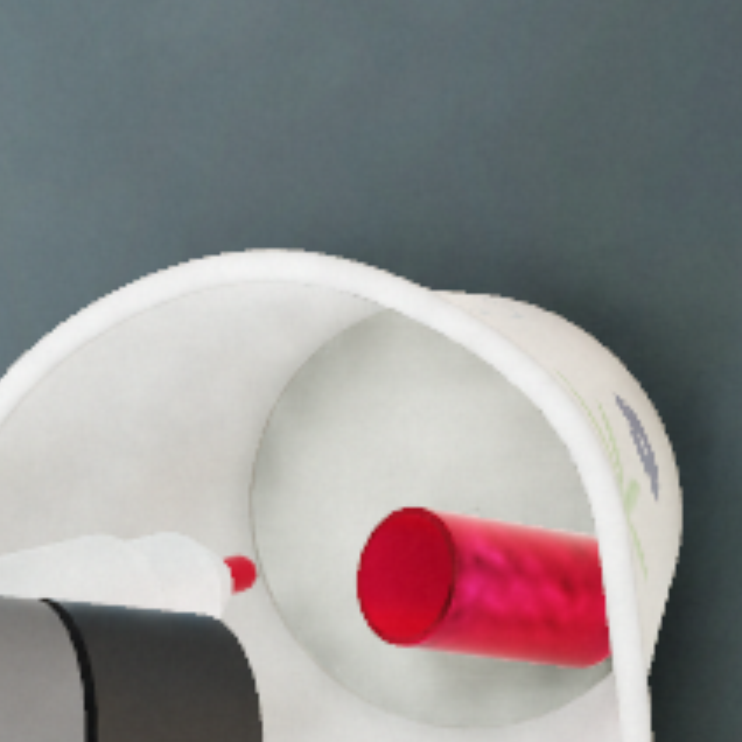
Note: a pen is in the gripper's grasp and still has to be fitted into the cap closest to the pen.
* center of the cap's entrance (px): (405, 576)
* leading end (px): (247, 571)
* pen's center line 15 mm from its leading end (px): (162, 593)
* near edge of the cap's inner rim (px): (450, 582)
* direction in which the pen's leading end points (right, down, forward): [0.51, -0.15, 0.85]
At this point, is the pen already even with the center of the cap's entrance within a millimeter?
no
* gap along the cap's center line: 2.31 cm
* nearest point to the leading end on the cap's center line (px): (253, 554)
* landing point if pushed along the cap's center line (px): (399, 592)
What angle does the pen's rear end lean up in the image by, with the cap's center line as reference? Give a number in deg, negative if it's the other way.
-13
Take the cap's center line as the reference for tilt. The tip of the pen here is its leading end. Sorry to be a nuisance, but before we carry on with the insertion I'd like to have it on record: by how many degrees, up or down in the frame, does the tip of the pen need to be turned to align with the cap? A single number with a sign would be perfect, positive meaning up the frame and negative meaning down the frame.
-13°
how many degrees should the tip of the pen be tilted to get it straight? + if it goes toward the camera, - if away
+14°
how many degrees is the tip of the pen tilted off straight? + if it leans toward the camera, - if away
-14°
